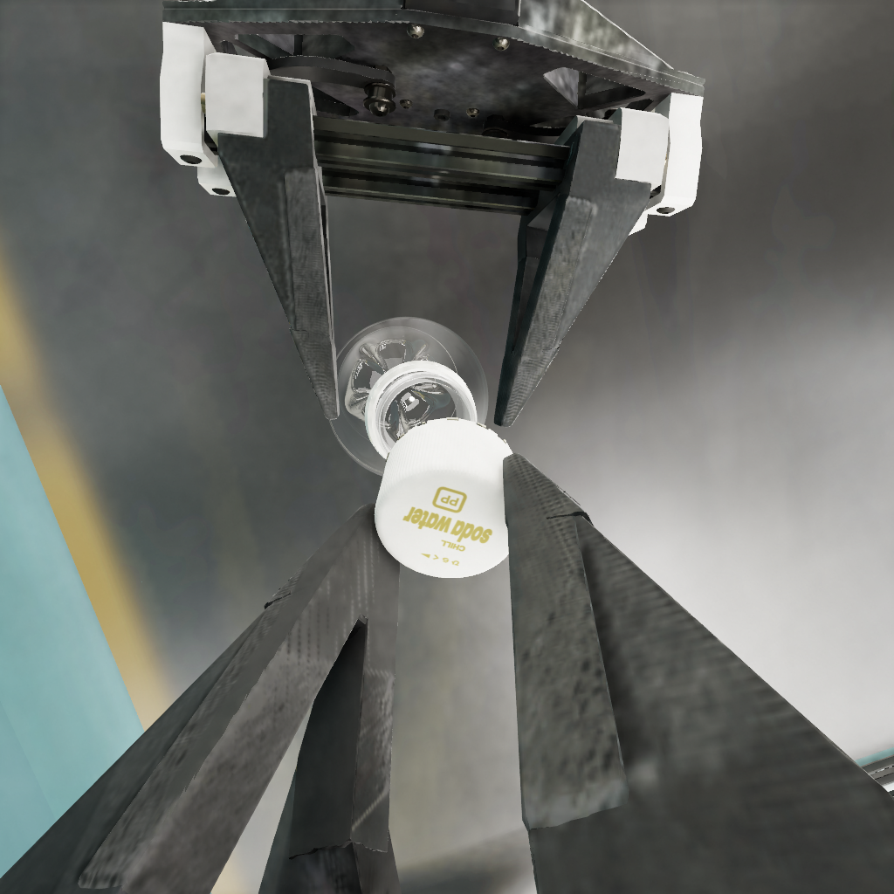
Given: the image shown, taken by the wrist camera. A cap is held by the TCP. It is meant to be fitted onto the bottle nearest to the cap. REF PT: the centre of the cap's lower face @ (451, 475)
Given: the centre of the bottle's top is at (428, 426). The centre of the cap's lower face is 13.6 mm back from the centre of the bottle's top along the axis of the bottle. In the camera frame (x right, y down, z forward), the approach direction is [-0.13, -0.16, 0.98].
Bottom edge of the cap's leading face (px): (453, 526)
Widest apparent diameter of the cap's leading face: 134 px
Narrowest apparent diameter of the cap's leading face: 108 px
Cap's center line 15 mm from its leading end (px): (447, 518)
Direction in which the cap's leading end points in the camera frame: [0.07, -0.54, 0.84]
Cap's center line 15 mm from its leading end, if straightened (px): (462, 490)
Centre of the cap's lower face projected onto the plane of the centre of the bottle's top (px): (444, 463)

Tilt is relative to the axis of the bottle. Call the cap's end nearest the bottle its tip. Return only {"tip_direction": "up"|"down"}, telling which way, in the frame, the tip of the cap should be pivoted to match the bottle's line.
{"tip_direction": "down"}

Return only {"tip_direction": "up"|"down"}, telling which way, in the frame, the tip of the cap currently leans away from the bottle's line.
{"tip_direction": "up"}

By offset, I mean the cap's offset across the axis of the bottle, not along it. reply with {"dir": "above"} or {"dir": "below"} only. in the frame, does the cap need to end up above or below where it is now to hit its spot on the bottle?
{"dir": "above"}

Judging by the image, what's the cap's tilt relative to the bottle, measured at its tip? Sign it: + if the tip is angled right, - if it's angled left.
11°

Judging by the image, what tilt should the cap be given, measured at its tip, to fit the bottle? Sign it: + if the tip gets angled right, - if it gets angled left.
-11°
